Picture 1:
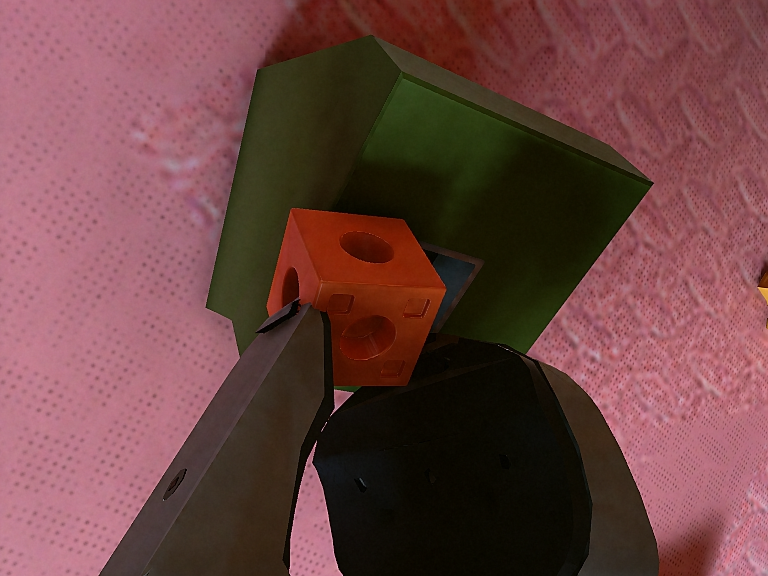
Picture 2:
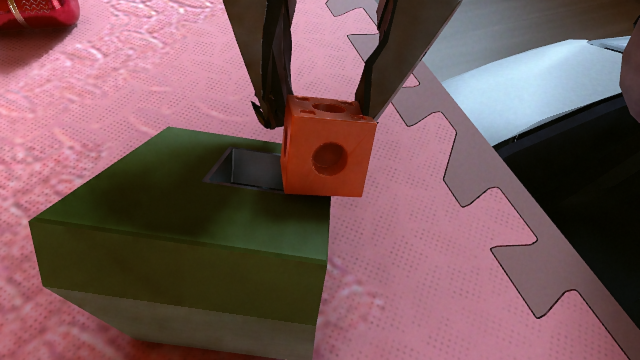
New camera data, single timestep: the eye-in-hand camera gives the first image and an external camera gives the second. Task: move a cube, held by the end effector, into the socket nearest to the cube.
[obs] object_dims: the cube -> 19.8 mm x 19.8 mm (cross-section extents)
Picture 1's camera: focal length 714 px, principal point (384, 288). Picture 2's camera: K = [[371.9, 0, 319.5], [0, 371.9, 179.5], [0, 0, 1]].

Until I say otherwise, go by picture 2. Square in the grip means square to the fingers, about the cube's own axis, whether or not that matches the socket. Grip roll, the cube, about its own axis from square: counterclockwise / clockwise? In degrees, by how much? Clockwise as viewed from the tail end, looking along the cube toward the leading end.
Counterclockwise, 11 degrees
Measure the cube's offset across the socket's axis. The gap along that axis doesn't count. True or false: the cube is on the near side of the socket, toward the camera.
True
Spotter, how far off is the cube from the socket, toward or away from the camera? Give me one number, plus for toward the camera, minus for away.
+7.1 mm
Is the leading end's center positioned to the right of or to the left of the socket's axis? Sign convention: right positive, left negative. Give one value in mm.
+15.5
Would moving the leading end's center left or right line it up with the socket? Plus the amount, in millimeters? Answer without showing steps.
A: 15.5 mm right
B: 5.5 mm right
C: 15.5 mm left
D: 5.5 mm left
C
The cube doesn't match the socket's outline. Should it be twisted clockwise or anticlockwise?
clockwise
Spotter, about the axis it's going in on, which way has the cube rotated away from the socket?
Counterclockwise
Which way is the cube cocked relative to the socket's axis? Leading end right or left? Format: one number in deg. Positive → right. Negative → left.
0
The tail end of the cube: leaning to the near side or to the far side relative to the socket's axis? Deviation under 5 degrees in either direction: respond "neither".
neither
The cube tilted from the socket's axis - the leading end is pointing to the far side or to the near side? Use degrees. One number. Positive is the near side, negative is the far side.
0
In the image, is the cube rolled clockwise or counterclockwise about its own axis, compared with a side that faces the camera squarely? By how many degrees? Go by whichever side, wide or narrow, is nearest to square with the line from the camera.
Counterclockwise, 12 degrees
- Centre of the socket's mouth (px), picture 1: (392, 301)
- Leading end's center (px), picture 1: (334, 262)
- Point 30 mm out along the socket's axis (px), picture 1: (452, 420)
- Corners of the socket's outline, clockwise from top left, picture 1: (367, 232), (476, 264), (414, 358), (308, 337)
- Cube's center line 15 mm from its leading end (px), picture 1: (359, 318)
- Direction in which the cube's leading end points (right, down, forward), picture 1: [-0.30, -0.59, 0.75]
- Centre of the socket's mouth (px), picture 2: (263, 168)
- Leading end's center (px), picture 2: (318, 178)
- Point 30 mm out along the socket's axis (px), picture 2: (272, 61)
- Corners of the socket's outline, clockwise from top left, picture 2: (232, 148), (308, 159), (300, 194), (207, 180)
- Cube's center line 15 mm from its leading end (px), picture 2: (326, 125)
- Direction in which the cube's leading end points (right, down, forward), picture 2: [-0.13, 0.89, 0.43]
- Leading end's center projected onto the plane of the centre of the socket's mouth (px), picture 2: (317, 186)
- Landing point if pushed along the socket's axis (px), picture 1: (331, 255)
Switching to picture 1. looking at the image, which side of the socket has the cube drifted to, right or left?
left
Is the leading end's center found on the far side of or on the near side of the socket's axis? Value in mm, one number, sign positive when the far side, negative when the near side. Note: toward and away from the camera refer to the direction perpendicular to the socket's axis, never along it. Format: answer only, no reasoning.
-15.8
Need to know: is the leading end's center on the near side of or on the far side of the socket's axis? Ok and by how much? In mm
Near side, 15.8 mm
